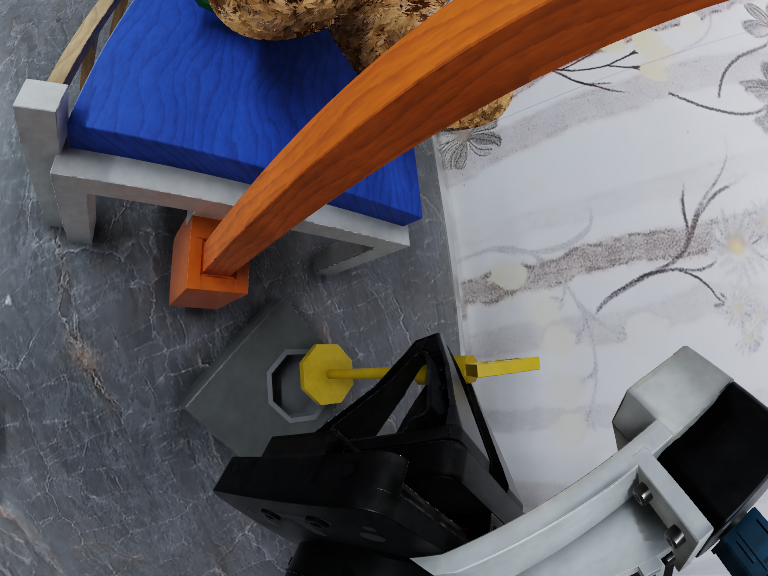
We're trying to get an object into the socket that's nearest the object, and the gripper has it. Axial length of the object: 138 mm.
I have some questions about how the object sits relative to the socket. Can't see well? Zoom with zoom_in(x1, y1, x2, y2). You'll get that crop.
zoom_in(210, 230, 510, 530)
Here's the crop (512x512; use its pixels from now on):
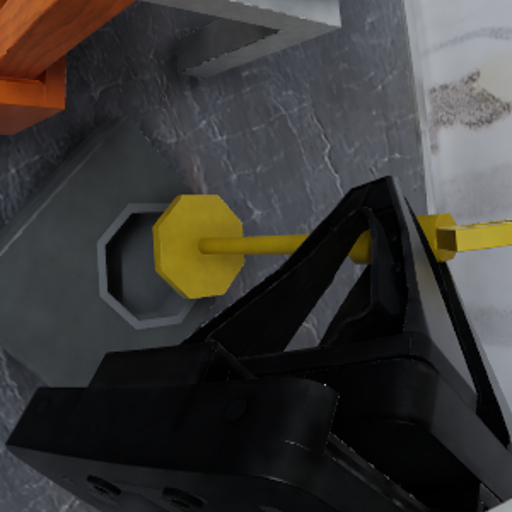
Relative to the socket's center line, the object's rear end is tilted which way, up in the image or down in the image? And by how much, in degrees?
0 degrees
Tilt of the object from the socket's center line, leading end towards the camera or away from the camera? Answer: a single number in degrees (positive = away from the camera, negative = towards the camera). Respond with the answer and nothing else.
-1
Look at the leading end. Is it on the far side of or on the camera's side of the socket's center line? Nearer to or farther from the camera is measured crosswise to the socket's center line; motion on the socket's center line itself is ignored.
far side
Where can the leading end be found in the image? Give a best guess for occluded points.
(196, 246)
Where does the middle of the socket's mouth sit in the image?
(154, 265)
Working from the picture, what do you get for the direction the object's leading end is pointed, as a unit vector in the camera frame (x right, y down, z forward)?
[-0.70, 0.19, 0.69]
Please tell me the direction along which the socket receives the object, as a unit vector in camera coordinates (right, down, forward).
[-0.69, 0.19, 0.70]
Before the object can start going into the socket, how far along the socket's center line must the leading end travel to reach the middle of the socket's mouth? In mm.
4.5 mm
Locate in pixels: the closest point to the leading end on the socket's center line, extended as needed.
(160, 265)
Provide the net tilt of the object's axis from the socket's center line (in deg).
1 degree
